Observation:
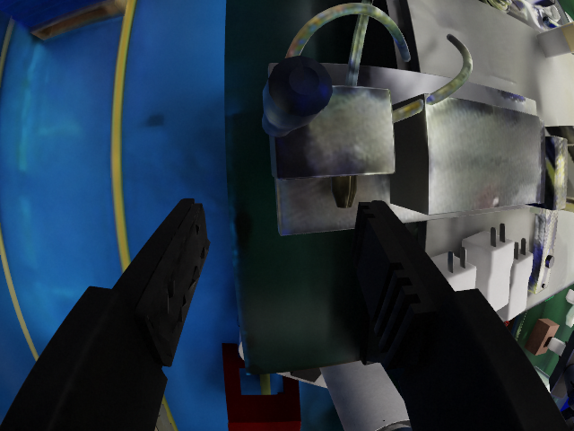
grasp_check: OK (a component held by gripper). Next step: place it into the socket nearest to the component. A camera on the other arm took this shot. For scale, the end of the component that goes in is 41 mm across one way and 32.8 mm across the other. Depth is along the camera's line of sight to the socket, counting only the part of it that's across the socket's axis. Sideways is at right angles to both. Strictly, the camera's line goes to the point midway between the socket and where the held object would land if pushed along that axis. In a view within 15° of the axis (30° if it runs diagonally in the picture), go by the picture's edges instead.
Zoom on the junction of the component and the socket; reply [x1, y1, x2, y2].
[474, 300, 574, 400]
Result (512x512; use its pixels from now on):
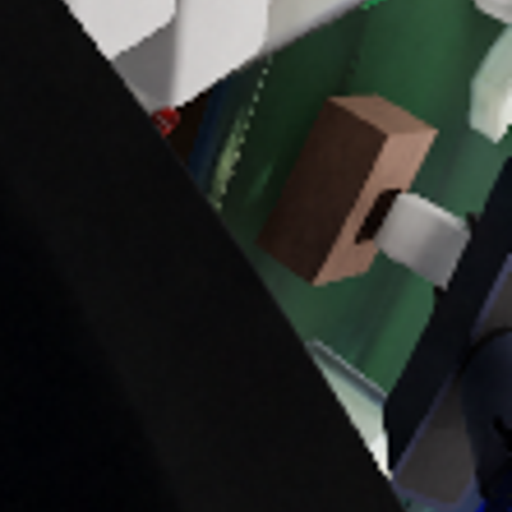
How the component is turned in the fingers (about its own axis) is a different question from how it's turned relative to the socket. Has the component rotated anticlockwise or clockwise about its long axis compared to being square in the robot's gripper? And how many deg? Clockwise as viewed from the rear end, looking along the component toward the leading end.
Unclear from this view: probably between 34.0° clockwise and 5.0° clockwise. I'd look again from closer, or from another side.
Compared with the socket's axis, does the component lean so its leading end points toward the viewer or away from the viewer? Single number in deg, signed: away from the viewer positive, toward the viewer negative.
-1.8
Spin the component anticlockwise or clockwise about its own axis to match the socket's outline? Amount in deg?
Hard to tell from this view: somewhere between 0.0° and 29.0° anticlockwise. I'd look again from closer, or from another side.
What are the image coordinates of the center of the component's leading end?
(393, 219)
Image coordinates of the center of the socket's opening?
(378, 215)
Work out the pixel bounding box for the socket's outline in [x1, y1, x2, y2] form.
[350, 187, 404, 245]
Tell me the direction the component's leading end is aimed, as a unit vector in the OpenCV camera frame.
[-0.18, -0.15, 0.97]
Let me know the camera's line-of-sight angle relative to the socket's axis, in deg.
71.1°
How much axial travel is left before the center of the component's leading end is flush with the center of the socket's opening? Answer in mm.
Hard to tell at this size: probably 0 to 92 mm. A closer look would settle it.
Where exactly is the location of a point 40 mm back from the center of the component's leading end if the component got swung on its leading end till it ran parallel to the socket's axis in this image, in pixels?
(442, 251)
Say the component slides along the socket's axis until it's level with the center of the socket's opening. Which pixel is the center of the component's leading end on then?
(382, 212)
